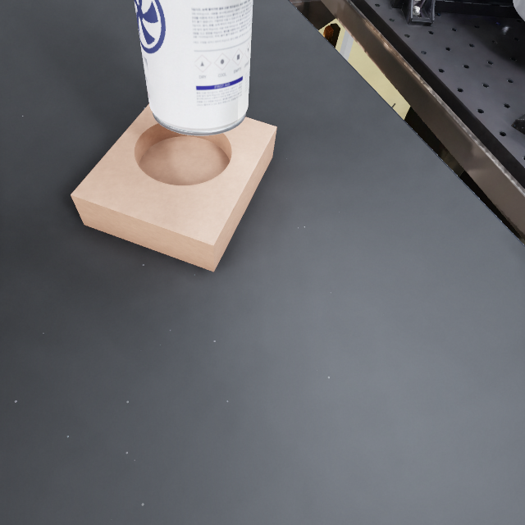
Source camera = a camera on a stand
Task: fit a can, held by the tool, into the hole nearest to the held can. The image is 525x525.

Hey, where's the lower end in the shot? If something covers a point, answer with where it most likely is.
(199, 111)
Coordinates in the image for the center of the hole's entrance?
(183, 149)
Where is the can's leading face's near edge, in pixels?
(202, 136)
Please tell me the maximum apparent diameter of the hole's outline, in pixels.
97
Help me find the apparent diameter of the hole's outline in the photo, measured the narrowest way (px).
67
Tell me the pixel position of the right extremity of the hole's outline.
(231, 148)
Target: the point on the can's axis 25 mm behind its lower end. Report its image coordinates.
(197, 71)
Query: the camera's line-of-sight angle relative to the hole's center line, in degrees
47.9
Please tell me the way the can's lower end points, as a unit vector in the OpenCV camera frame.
[-0.07, 0.66, 0.75]
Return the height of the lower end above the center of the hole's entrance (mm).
29
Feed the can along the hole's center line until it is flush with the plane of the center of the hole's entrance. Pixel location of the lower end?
(201, 146)
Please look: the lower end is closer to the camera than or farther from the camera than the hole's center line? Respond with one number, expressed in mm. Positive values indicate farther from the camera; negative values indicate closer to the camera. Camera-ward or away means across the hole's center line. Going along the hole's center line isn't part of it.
+3
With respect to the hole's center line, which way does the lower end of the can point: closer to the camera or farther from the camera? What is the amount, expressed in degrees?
8.9° closer
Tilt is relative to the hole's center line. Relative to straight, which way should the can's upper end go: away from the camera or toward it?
Its upper end should go toward the camera.
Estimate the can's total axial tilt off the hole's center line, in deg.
8.9
